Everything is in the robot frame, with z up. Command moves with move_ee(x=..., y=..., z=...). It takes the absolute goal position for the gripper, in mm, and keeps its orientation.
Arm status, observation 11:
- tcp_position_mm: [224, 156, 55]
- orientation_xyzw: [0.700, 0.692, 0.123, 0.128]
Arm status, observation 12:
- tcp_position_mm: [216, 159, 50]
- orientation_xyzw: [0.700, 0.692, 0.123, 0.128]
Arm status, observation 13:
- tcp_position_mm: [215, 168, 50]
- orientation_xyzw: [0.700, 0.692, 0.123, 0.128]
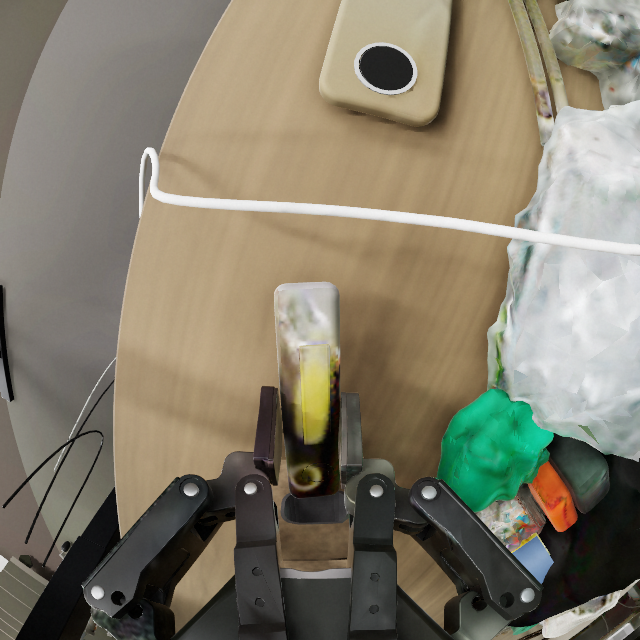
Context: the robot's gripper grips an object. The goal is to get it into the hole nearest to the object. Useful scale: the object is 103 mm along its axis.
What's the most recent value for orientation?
[0.700, 0.692, 0.123, 0.128]

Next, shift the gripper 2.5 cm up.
move_ee(x=215, y=168, z=75)
